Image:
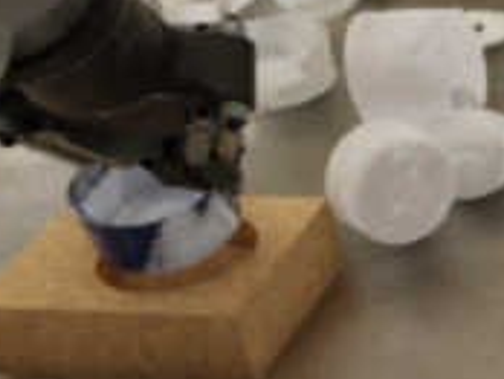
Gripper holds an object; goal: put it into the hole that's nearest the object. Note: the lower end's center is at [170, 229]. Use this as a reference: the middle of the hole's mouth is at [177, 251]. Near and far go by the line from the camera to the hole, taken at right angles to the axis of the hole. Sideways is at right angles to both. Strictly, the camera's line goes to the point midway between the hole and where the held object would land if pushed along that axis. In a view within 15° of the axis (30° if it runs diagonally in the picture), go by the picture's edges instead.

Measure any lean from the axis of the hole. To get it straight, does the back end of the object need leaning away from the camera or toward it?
Away from the camera
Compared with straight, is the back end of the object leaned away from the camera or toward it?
Toward the camera
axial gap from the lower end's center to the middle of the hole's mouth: 9 mm
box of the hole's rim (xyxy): [95, 212, 258, 293]
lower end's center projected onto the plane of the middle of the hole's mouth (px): [177, 247]
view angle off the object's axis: 53.6 deg
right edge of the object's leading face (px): [239, 207]
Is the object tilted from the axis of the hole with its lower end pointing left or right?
right
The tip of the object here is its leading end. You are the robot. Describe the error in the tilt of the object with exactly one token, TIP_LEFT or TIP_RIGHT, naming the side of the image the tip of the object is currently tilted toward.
TIP_RIGHT
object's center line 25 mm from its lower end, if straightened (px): [152, 176]
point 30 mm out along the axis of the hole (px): [155, 188]
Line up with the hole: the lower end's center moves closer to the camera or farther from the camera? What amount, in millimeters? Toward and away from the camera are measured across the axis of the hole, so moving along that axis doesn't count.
Unclear from this view: probably between 8 mm closer and 4 mm farther. A closer look or another angle would help.
